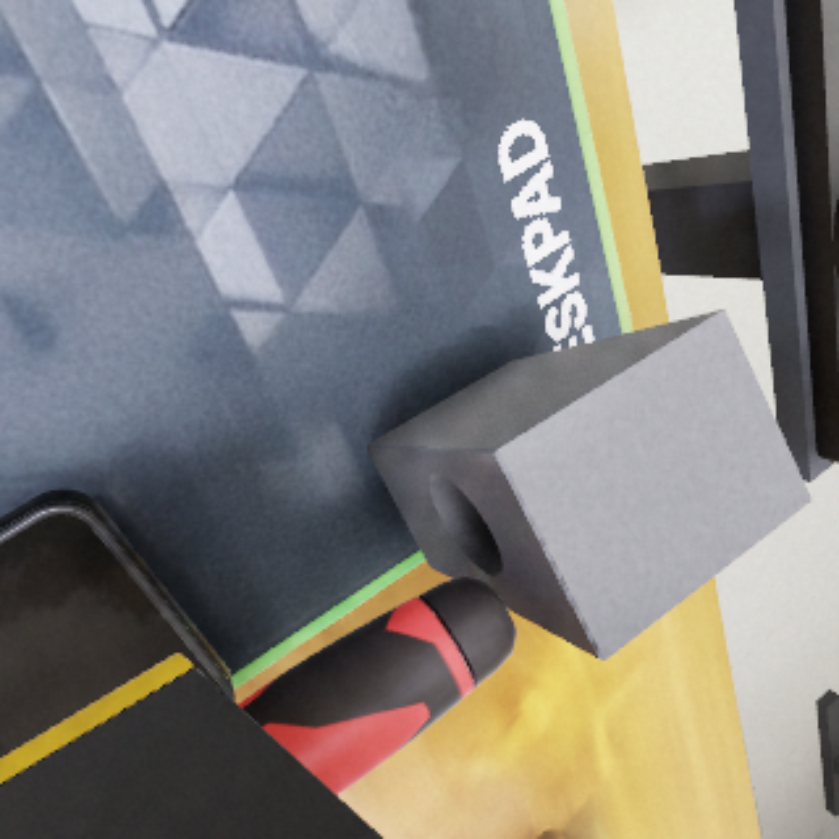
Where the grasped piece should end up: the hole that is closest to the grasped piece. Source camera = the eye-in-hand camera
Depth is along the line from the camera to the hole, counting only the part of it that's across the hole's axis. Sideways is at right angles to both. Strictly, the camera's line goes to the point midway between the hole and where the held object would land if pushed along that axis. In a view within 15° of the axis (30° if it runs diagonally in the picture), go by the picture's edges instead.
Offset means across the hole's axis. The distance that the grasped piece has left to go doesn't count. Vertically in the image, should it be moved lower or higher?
Higher
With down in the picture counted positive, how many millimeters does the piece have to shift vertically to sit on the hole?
-16 mm
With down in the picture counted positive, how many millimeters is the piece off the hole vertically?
16 mm
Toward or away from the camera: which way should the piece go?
Away from the camera
